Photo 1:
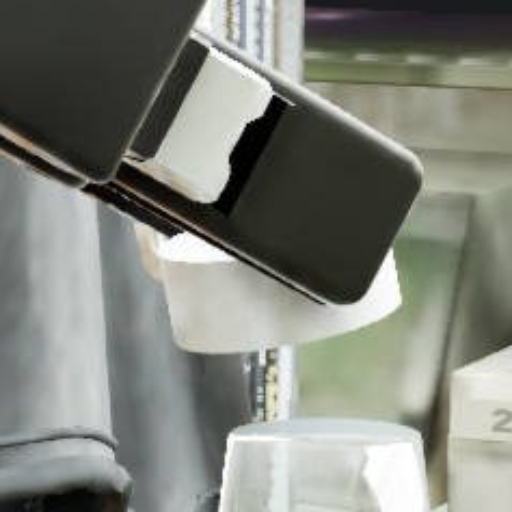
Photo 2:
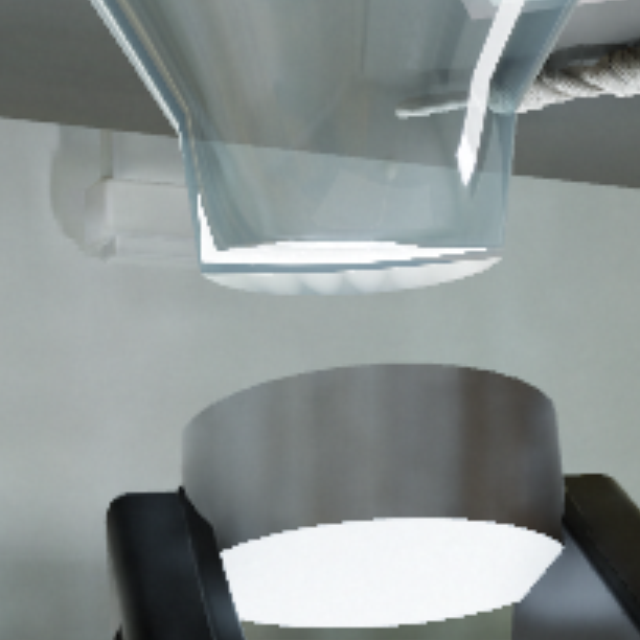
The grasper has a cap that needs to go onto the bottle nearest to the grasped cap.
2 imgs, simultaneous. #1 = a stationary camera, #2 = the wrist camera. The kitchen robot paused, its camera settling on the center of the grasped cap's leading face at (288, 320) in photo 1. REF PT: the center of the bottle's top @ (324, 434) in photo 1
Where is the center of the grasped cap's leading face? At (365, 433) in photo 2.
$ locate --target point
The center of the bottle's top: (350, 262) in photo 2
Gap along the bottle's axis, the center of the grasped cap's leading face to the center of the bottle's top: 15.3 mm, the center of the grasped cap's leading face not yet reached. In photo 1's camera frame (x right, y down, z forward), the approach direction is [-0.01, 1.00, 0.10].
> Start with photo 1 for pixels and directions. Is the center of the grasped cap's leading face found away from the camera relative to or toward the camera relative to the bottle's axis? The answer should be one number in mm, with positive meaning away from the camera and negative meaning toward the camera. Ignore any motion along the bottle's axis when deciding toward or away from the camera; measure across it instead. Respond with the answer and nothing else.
-2.1

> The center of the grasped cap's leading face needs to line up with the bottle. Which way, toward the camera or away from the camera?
Away

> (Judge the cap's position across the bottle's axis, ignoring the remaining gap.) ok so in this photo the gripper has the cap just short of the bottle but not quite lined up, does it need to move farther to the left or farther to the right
farther to the right

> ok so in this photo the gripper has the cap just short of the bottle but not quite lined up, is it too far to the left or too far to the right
too far to the left

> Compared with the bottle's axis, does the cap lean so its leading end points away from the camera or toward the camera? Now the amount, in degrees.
Away, 4 degrees

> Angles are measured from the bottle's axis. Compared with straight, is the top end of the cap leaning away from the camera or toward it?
Toward

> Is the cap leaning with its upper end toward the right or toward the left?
Its upper end is leaning toward the left.

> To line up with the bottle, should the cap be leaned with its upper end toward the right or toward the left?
Its upper end should be leaned toward the right.
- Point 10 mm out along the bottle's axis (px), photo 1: (325, 358)
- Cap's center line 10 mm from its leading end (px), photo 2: (374, 553)
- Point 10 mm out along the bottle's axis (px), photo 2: (355, 380)
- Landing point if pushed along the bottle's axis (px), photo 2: (358, 246)
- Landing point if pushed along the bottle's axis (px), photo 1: (287, 437)
